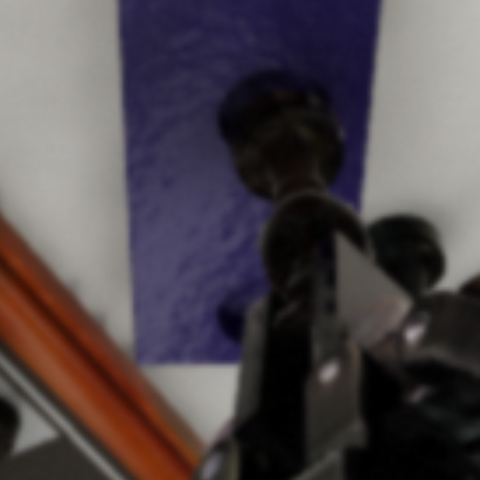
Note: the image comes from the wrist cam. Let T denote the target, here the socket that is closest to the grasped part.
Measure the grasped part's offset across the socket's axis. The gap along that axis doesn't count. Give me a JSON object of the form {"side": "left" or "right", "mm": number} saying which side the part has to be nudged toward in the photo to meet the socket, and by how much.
{"side": "left", "mm": 1.7}
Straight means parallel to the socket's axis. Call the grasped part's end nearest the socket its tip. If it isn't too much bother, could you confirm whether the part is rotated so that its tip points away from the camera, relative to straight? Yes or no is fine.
Yes
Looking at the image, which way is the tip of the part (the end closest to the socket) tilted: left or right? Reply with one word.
left
